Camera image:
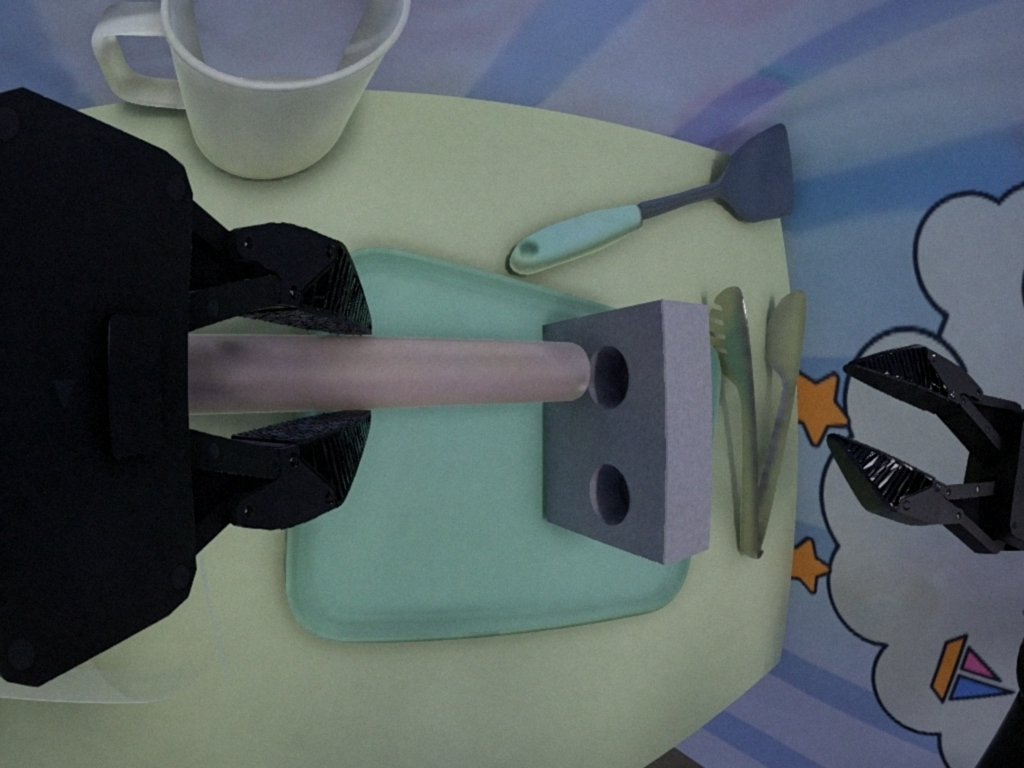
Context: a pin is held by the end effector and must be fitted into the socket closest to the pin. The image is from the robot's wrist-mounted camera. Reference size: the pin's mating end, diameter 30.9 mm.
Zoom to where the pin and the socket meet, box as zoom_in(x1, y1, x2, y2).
zoom_in(340, 200, 710, 570)
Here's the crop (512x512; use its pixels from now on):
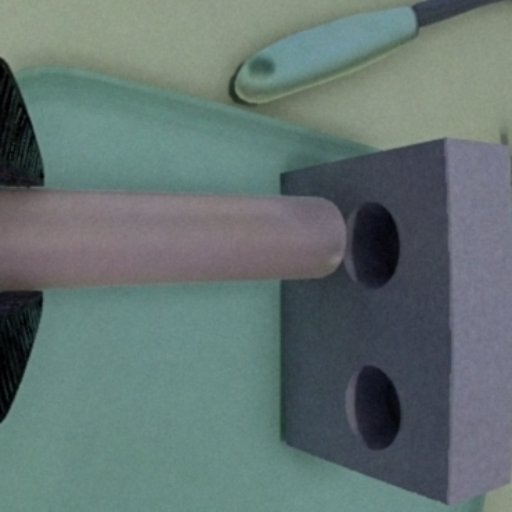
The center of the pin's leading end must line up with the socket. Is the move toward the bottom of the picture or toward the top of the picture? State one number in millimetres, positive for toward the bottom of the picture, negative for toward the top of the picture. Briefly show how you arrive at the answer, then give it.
Leading end at (322, 237), socket at (369, 245)
Gap along the axis ≈ 13.7 mm
Pushed straight in, it lands at (351, 237)
Its miss has a component of 8.8 px toward the top of the picture
Scale that way ≈ 2.63 px/mm
Offset = 8.8 / 2.63 = 3.3 mm
So: 3.3
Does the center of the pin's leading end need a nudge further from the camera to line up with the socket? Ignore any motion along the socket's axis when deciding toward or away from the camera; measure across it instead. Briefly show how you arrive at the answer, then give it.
Leading end at (322, 237), socket at (369, 245)
Gap along the axis ≈ 13.7 mm
Pushed straight in, it lands at (351, 237)
Its miss has a component of 18.0 px further from the camera
Scale that way ≈ 1.64 px/mm
Offset = 18.0 / 1.64 = 11.0 mm
So: no
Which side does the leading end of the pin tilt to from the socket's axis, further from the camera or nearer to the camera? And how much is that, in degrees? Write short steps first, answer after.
Leading end at (322, 237)
50 mm back along its center line: (206, 237)
If it were straight, that would be at (202, 239)
The difference has a component of 4.5 px nearer to the camera
At about 1.3 px/mm, that's 4.5 / 1.3 = 3.5 mm
Its rear end leans asin(3.5 / 50) = 4° that way, so its leading end points further from the camera
So: 4 degrees further
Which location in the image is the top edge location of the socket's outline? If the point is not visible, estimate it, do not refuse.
(368, 200)
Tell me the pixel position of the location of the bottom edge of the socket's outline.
(369, 291)
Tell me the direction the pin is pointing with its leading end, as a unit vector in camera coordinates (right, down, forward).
[0.84, -0.02, 0.54]
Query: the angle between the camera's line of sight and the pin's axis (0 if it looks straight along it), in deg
50
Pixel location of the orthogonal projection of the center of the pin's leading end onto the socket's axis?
(340, 246)
